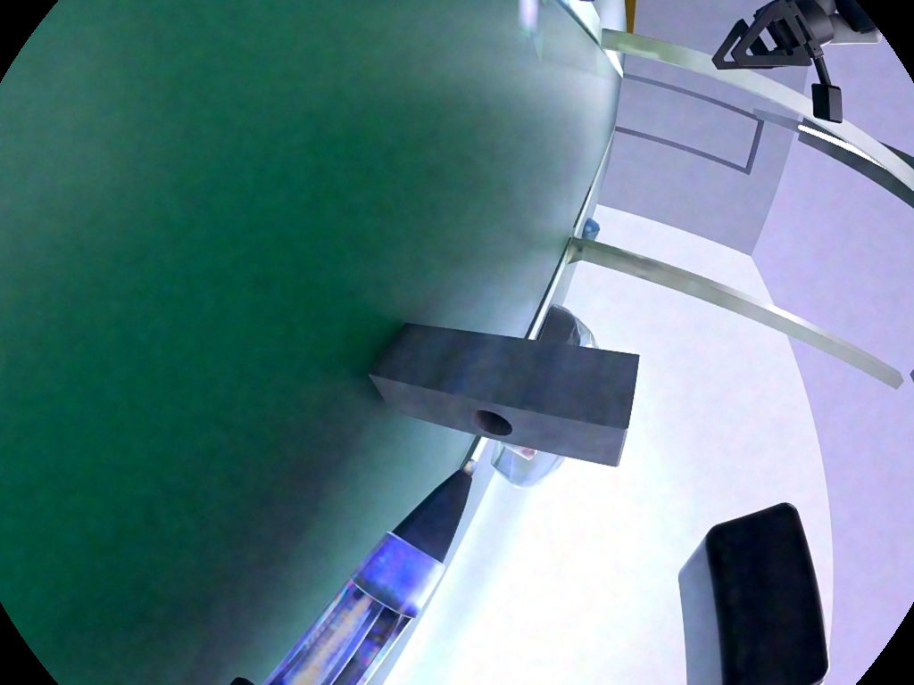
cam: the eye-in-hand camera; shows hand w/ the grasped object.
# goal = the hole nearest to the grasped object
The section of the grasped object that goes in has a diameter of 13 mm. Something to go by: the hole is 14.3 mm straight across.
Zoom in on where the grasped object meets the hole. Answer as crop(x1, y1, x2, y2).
crop(300, 330, 600, 630)
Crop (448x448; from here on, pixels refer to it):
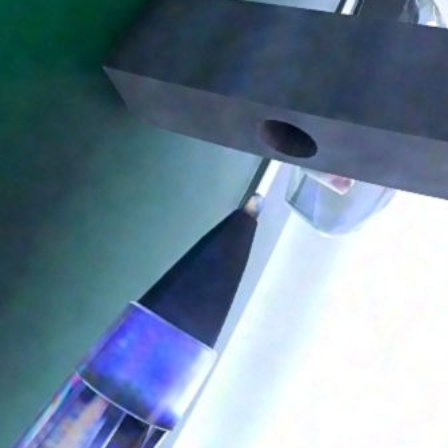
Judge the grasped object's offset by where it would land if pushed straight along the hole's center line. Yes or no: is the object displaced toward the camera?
No
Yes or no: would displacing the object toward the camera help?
Yes
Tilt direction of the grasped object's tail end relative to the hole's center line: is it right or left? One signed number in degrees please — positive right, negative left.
-6
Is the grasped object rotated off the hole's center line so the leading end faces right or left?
Right
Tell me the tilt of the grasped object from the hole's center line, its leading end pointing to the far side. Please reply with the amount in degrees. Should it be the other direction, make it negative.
-3
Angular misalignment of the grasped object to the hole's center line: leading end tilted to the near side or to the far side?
Near side
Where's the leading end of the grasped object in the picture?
(259, 195)
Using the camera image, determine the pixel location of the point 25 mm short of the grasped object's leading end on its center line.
(195, 294)
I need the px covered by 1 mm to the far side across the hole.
2.1
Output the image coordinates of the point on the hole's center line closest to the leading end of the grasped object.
(262, 192)
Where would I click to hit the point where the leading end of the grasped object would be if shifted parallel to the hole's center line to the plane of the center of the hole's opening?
(283, 144)
